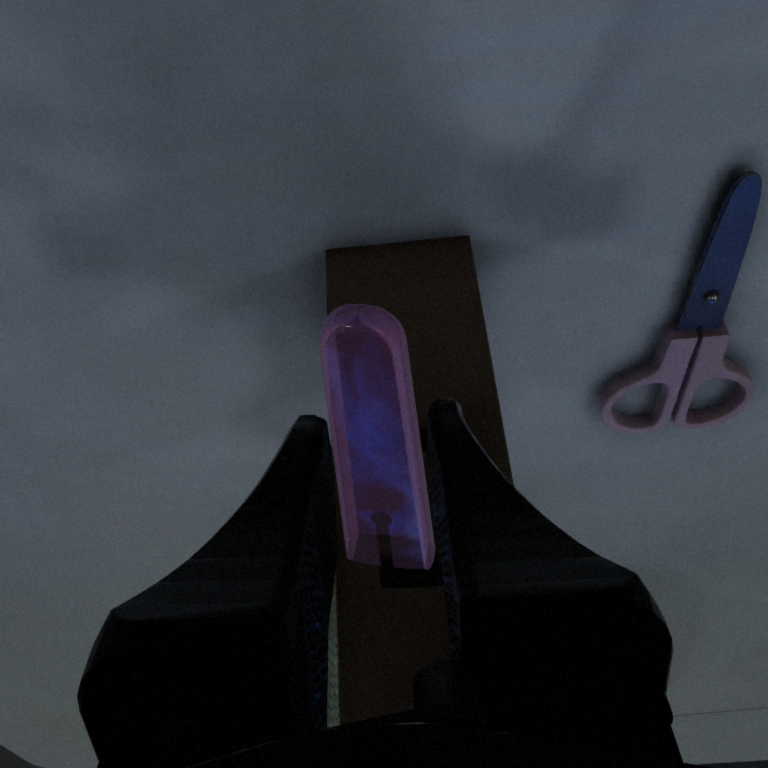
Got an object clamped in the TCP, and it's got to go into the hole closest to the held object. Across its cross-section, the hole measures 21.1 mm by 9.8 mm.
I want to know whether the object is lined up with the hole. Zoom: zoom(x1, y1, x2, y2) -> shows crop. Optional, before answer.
zoom(190, 340, 540, 690)
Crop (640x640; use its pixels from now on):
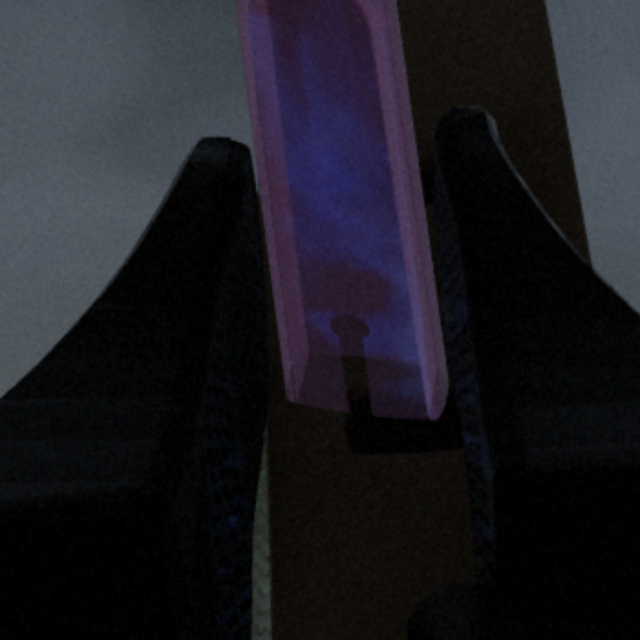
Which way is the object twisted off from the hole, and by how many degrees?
Clockwise, 14°
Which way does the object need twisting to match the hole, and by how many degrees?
Counterclockwise, 14°
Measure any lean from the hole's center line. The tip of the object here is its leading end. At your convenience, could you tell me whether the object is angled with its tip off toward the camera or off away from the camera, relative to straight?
Toward
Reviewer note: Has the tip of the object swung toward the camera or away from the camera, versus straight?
The tip has swung 6° toward the camera.
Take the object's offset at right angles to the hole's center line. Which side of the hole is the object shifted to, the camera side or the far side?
The far side, 3 mm.
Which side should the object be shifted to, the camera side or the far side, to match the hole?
The camera side, 3 mm.
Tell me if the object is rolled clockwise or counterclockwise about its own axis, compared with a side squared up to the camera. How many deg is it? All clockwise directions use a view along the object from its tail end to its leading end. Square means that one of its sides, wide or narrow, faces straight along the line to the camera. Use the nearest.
17° clockwise
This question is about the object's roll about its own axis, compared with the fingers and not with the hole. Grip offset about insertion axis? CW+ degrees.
+13°
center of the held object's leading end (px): (367, 386)
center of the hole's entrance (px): (433, 412)
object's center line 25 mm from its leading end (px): (350, 256)
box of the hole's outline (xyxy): [343, 371, 524, 454]
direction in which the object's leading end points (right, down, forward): [0.08, 0.69, 0.72]
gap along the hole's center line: 3 mm
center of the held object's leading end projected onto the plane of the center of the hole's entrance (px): (368, 395)
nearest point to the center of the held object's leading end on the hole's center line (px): (432, 402)
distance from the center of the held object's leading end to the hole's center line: 8 mm
